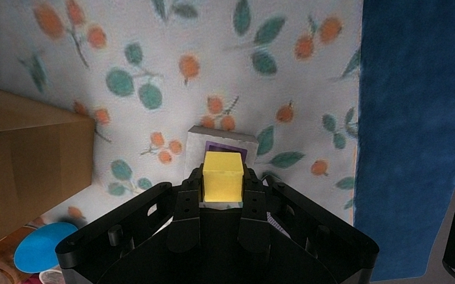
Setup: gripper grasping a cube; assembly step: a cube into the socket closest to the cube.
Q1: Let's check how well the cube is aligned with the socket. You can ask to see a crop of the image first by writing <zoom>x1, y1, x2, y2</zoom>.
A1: <zoom>180, 120, 280, 220</zoom>
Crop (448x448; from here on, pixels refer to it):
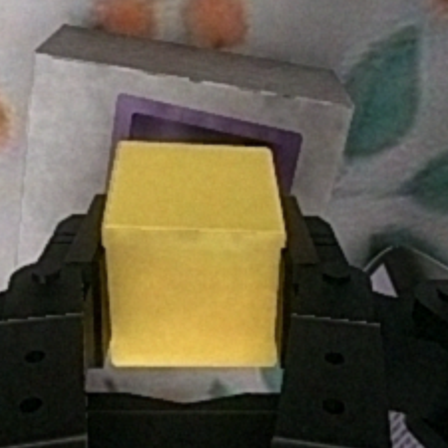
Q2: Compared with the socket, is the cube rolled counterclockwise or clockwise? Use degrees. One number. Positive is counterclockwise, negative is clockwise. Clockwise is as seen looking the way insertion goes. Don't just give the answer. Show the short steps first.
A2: Across its leading end, its midline runs from (122,207) to (269,206)
Matched to the socket, that would run from (123,196) to (267,217)
So it's rolled about 10° counterclockwise
Final answer: 10
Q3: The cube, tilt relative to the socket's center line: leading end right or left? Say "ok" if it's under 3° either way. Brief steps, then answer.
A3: Leading end at (196,207)
30 mm back along its center line: (193,289)
If it were straight, that would be at (190,276)
The difference has a component of 3.9 px right
At about 4.89 px/mm, that's 3.9 / 4.89 = 0.8 mm
Its tail end leans asin(0.8 / 30) = 2° that way, so its leading end points left
Final answer: ok
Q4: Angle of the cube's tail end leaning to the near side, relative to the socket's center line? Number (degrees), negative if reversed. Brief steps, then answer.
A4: If it were straight, the cube would be seen about 28° from end-on
It's seen about 34° from end-on
Its tail end leans 34 - 28 = 6° to the far side, so its leading end points to the near side
Final answer: -6
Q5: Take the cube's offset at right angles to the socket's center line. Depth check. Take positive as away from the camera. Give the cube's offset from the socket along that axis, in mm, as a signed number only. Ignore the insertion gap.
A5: -3.8
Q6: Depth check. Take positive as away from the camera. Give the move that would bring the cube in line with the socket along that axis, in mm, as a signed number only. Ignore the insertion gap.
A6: +3.8
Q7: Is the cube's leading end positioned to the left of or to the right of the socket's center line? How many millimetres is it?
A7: 0.1 mm right
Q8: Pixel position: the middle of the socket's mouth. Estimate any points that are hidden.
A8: (196,197)
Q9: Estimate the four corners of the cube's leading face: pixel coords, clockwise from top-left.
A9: (117,139), (271,138), (267,268), (127,269)
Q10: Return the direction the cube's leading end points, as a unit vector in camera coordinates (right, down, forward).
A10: [-0.01, -0.42, 0.91]
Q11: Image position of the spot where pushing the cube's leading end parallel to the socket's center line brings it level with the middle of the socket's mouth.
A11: (197,184)
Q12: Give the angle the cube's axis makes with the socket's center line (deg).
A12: 6
